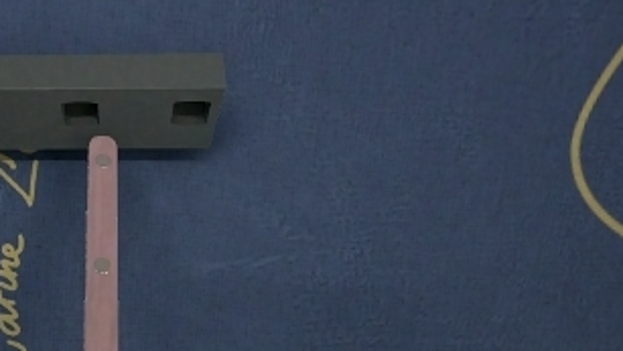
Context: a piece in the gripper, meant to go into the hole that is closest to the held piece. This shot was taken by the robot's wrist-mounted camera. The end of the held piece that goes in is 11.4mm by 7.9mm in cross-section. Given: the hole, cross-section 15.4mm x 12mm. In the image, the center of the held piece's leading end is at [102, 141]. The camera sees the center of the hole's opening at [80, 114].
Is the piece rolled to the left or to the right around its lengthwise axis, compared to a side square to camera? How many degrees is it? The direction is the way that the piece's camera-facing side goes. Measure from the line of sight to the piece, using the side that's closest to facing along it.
4.4 deg right
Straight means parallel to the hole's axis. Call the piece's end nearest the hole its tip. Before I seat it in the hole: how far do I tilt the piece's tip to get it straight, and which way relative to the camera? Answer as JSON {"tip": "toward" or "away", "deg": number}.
{"tip": "away", "deg": 1.9}
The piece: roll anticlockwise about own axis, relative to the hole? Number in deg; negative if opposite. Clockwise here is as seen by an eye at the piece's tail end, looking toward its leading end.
-6.7
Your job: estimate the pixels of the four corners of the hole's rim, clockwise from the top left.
[60, 102], [98, 101], [99, 125], [64, 125]
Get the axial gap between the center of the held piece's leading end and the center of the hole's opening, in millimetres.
14.3
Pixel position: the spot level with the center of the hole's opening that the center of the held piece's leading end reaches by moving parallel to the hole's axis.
[103, 115]
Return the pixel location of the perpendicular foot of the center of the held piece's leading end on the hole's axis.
[79, 140]
